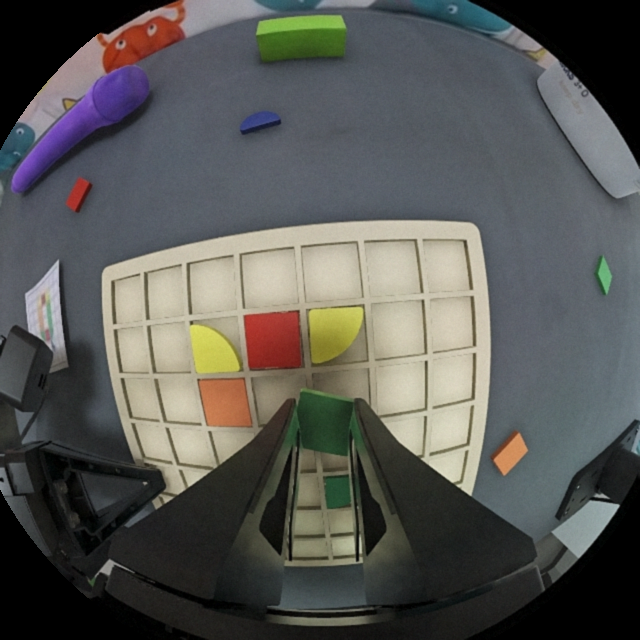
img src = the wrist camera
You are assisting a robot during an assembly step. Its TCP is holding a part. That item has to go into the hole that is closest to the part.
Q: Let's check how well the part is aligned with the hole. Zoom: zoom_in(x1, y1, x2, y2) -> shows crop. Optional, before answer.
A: zoom_in(260, 330, 420, 490)
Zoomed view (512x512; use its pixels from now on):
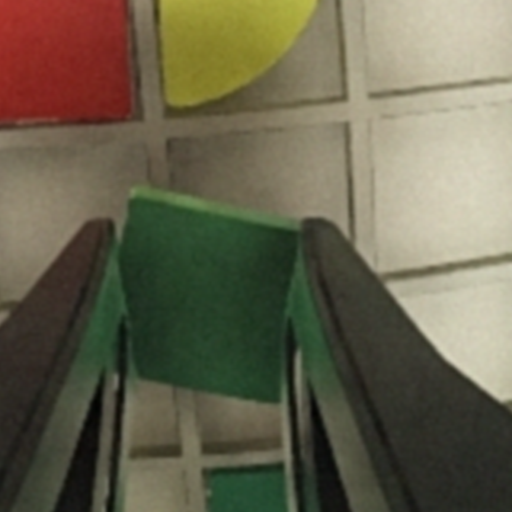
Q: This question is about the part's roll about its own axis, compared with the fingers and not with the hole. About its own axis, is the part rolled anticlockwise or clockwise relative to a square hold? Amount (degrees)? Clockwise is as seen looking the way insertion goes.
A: Clockwise, 13.8 deg
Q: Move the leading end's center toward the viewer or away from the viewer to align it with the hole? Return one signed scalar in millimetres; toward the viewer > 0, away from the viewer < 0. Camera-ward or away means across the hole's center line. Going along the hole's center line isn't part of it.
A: 4
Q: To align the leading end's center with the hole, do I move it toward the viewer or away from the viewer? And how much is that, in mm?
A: Toward, 4 mm
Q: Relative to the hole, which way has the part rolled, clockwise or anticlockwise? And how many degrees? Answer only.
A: Clockwise, 18.2 deg
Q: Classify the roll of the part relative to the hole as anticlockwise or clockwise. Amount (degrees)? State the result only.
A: Clockwise, 18.2 deg
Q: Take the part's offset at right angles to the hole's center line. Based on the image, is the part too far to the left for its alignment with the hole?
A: Yes
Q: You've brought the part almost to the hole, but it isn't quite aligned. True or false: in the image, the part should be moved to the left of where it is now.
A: False
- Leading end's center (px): (208, 292)
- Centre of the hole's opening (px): (265, 216)
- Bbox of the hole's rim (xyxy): [167, 121, 356, 303]
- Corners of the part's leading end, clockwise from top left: (134, 182), (327, 224), (277, 388), (95, 351)
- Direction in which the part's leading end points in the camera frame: [0.02, -0.02, 1.00]
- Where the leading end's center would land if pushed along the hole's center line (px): (207, 246)
